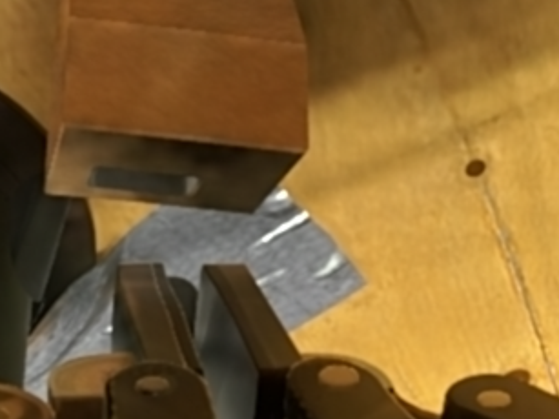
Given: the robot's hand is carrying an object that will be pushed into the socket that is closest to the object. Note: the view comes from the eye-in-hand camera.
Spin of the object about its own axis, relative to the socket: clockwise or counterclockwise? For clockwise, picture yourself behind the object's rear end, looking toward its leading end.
clockwise

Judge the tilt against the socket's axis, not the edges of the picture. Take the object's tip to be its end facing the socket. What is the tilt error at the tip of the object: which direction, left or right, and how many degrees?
Left, 5.3°

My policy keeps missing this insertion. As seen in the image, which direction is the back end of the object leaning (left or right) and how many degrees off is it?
Right, 5.3 degrees

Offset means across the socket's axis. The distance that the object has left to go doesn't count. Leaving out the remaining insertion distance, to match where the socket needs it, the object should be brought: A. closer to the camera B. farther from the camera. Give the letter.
A

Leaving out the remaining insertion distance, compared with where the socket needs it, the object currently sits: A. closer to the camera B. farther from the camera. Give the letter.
B

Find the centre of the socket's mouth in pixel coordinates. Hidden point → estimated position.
[144, 182]

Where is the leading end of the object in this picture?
[168, 278]

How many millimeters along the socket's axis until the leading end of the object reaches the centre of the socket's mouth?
14 mm

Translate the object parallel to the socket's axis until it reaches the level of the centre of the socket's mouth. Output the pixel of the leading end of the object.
[172, 195]
